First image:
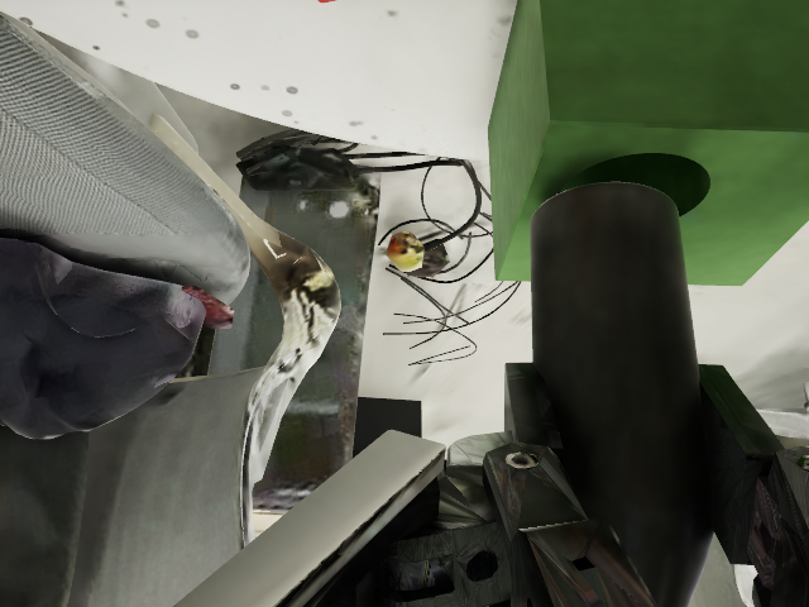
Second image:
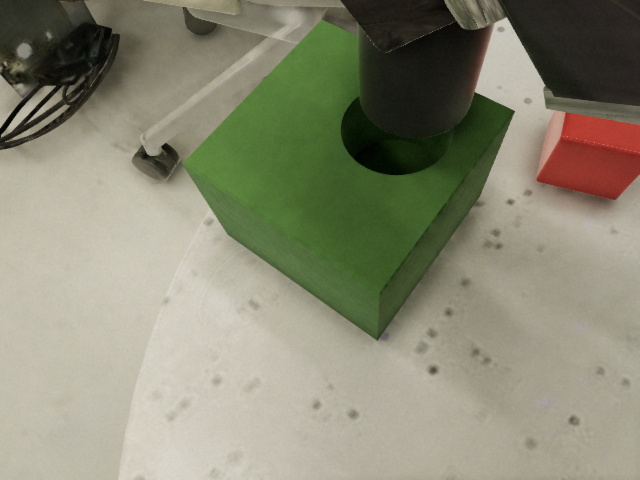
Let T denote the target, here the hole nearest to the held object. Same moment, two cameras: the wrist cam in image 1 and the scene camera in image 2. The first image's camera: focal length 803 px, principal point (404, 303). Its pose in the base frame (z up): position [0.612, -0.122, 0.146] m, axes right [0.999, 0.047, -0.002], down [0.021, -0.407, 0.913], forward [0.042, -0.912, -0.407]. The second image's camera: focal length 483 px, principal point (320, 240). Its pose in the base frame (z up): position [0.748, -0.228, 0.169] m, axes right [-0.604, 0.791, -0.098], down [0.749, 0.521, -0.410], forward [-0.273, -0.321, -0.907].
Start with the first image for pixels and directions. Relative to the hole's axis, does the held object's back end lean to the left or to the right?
Left
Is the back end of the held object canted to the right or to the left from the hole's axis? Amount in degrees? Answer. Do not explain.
Left, 2°
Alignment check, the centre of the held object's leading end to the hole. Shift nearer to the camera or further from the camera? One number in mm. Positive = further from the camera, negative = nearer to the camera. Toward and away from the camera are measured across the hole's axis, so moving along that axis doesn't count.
3.2
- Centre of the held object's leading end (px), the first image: (602, 218)
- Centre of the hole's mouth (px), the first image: (632, 195)
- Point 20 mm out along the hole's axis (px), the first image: (643, 276)
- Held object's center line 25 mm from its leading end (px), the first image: (610, 323)
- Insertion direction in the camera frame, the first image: [0.00, -0.91, 0.41]
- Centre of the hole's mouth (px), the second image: (396, 127)
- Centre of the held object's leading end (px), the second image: (414, 95)
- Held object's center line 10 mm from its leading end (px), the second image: (417, 69)
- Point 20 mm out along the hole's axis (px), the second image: (400, 78)
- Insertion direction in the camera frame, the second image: [0.10, 0.41, 0.91]
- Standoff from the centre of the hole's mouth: 6.5 mm
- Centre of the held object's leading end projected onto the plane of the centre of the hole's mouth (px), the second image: (412, 110)
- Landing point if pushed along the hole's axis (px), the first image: (599, 193)
